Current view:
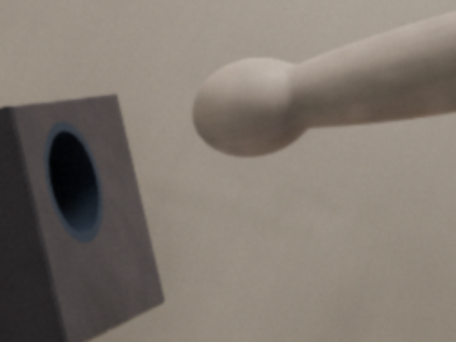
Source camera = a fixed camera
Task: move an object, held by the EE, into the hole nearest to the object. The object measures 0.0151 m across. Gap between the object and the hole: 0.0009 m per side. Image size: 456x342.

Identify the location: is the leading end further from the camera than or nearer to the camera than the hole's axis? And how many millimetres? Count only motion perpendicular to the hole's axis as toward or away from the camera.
1 mm nearer
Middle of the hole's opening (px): (74, 182)
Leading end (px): (195, 120)
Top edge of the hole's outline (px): (62, 131)
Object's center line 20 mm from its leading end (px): (316, 93)
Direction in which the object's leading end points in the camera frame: [-0.92, 0.18, 0.35]
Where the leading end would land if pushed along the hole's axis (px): (65, 151)
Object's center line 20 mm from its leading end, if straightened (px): (316, 92)
